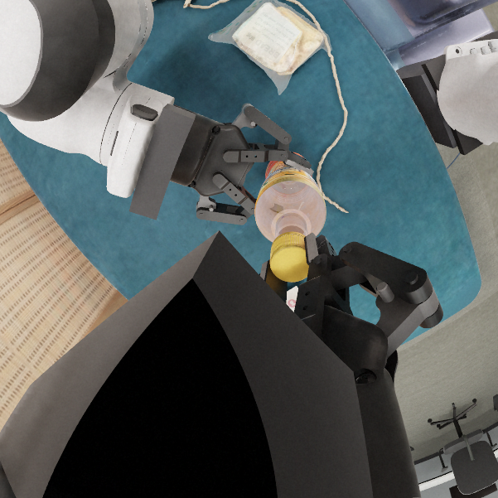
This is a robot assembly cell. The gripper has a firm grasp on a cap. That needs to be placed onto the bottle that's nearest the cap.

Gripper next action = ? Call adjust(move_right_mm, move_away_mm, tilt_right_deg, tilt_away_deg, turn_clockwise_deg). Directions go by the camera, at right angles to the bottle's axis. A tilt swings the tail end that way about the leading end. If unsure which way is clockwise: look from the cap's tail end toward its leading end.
adjust(0.0, -5.7, 0, 1, 0)
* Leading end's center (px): (291, 250)
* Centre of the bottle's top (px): (291, 239)
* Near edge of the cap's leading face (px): (291, 231)
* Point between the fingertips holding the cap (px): (295, 262)
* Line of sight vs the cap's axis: 28.6°
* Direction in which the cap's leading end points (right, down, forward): [0.03, -0.41, 0.91]
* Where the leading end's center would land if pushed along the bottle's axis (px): (291, 245)
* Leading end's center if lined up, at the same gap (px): (291, 243)
